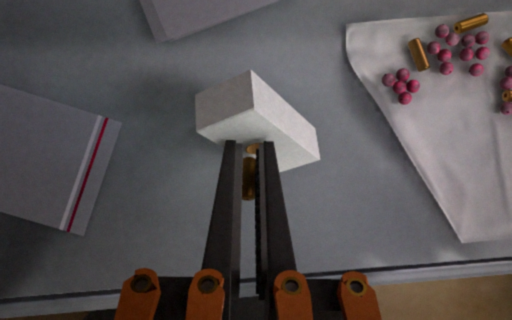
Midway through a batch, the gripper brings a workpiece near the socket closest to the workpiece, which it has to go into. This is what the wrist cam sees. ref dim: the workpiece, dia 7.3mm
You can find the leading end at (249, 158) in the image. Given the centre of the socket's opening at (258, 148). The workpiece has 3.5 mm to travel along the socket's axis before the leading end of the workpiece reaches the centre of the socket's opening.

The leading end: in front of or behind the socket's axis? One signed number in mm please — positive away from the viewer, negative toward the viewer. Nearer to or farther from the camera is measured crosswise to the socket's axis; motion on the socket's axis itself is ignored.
3

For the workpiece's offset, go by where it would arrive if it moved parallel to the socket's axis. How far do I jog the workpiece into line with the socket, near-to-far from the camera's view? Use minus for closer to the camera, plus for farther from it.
-3 mm

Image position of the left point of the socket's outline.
(246, 149)

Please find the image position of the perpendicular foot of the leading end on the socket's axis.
(259, 155)

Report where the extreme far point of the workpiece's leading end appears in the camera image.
(250, 161)

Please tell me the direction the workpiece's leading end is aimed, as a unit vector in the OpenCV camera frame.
[0.06, -0.94, 0.34]

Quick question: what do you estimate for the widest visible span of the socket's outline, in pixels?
24

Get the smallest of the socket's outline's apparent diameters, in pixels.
10

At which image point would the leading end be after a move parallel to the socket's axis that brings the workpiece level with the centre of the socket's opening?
(249, 152)

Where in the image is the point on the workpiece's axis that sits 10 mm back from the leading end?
(248, 179)

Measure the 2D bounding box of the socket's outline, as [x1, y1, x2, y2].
[246, 143, 270, 153]

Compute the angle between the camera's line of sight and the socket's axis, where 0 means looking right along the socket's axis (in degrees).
64

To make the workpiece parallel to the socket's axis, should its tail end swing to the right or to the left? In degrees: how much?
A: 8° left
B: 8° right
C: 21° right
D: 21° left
B

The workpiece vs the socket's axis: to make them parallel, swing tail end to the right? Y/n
Yes
